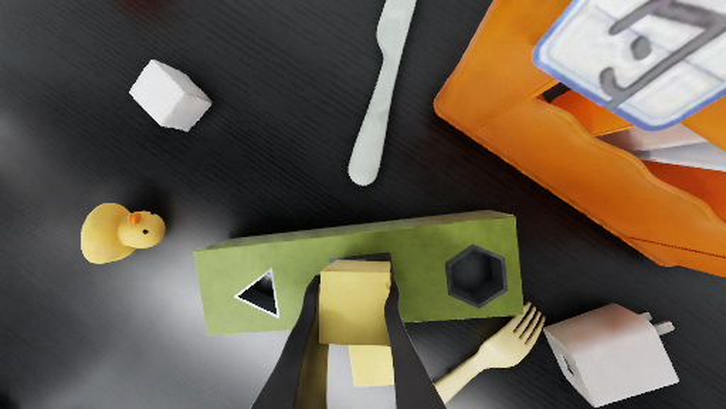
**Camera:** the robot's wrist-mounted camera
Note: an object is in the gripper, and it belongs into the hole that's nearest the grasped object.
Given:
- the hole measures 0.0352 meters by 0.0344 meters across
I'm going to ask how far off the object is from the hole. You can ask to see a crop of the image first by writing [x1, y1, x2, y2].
[290, 230, 440, 380]
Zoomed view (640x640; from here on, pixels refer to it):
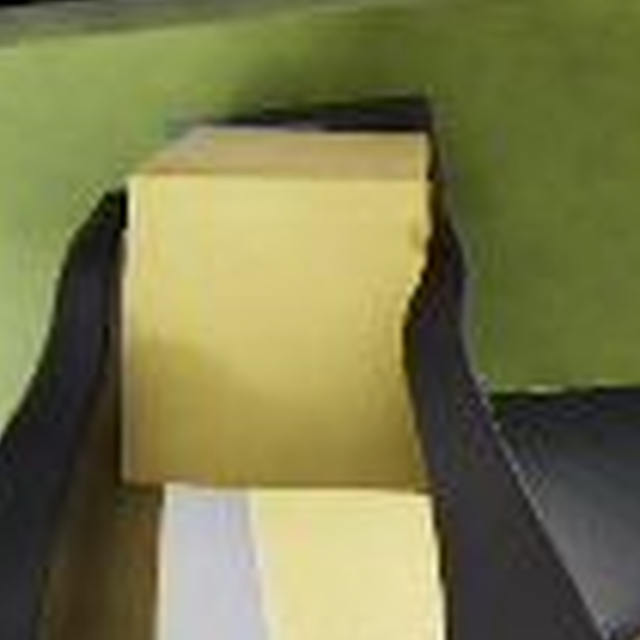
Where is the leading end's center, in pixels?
(310, 248)
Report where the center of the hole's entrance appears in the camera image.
(312, 238)
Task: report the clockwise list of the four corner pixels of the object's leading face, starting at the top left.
(194, 126), (432, 133), (431, 375), (189, 362)
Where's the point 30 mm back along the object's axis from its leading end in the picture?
(282, 319)
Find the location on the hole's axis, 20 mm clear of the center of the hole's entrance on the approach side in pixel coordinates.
(297, 302)
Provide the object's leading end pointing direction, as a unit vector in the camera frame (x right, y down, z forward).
[0.10, 0.08, 0.99]
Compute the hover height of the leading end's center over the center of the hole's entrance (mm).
4.1 mm
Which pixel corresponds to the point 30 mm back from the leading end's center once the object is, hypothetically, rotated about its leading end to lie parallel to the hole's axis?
(284, 359)
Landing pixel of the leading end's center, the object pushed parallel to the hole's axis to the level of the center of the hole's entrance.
(313, 236)
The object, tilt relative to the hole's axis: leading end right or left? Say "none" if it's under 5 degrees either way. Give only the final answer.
none
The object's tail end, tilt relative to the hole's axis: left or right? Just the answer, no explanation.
left
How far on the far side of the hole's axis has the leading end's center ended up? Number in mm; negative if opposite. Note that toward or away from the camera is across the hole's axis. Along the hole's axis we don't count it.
-0.3
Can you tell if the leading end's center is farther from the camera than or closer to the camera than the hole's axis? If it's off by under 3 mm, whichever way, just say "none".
none
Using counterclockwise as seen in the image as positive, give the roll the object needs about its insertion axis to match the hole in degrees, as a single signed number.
7
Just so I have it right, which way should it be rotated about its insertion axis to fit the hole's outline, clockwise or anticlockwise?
Anticlockwise
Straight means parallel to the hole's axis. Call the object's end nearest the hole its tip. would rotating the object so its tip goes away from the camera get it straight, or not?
no
